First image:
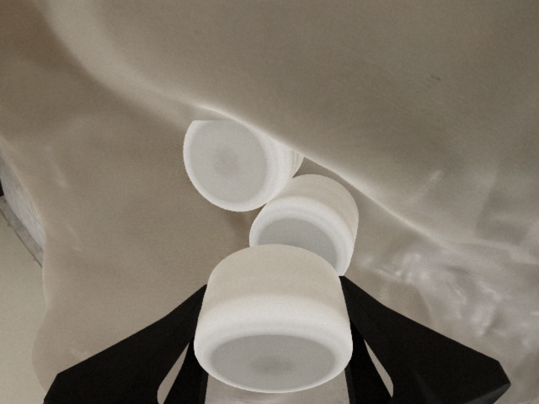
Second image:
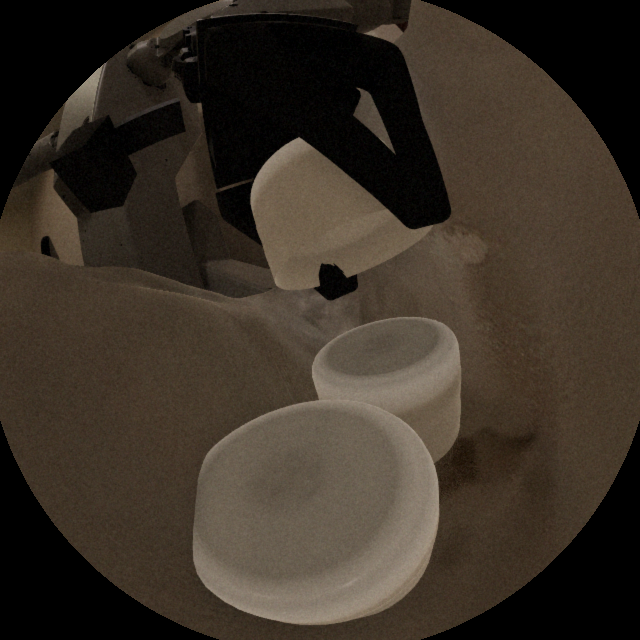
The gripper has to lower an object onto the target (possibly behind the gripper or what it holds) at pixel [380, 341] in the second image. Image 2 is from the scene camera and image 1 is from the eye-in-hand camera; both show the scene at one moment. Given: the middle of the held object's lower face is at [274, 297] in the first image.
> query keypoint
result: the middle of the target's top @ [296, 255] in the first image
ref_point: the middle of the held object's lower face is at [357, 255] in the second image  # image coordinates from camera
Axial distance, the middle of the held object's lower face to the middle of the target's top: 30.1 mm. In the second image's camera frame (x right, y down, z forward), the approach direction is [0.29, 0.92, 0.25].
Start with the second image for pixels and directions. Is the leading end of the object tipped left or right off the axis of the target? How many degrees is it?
right, 8 degrees
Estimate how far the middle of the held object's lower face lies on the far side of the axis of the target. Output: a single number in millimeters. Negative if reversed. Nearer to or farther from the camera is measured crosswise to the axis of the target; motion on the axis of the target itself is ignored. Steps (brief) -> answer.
The second image: leading end at [357, 255], target at [380, 341]
The first image: leading end at [274, 297], target at [296, 255]
Let g be the gap along the axis, d the offset away from the second image's camera, and s the offset to the right in the second image
s ≈ -0.2 mm
In the second image it looks 27.2 mm out along the axis: 0.92 g + 0.4 d = 27.2
In the first image it looks -0.8 mm across the axis (right is positive): 0.98 d - 0.2 s = -0.8
Solving: g = 29.9 mm, d = -0.9 mm
Answer: -0.9
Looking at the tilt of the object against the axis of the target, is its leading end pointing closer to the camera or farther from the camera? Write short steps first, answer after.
If it were straight, the object would be seen about 88° from end-on
It's seen about 105° from end-on
Its rear end leans 105 - 88 = 17° farther from the camera, so its leading end points closer to the camera
Answer: closer
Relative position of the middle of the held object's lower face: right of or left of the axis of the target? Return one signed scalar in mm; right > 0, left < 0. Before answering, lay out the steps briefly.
Leading end at [357, 255], target at [380, 341]
Gap along the axis ≈ 30.1 mm
Pushed straight on, it lands at [380, 342]
Its miss has a component of 0.5 px left
Scale that way ≈ 2.89 px/mm
Offset = 0.5 / 2.89 = 0.2 mm
Answer: -0.2
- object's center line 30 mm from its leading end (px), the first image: [272, 362]
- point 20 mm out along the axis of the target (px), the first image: [283, 282]
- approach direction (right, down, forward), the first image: [0.35, -0.43, 0.83]
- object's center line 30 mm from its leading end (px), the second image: [322, 183]
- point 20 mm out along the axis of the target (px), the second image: [366, 285]
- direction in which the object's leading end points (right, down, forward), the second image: [0.36, 0.93, -0.07]
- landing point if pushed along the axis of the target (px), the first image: [295, 254]
